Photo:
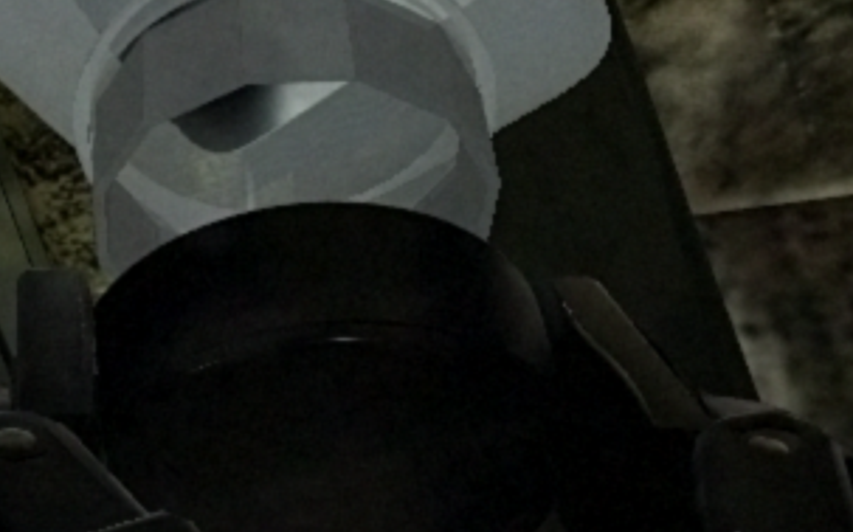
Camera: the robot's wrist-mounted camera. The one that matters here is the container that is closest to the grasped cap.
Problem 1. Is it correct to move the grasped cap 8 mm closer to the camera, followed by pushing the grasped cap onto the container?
Yes. It's already straight, so go ahead.
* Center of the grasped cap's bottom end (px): (306, 359)
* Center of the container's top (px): (291, 225)
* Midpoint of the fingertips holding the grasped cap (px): (296, 333)
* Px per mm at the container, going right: 8.3
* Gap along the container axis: 15 mm
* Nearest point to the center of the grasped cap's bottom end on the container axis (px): (300, 317)
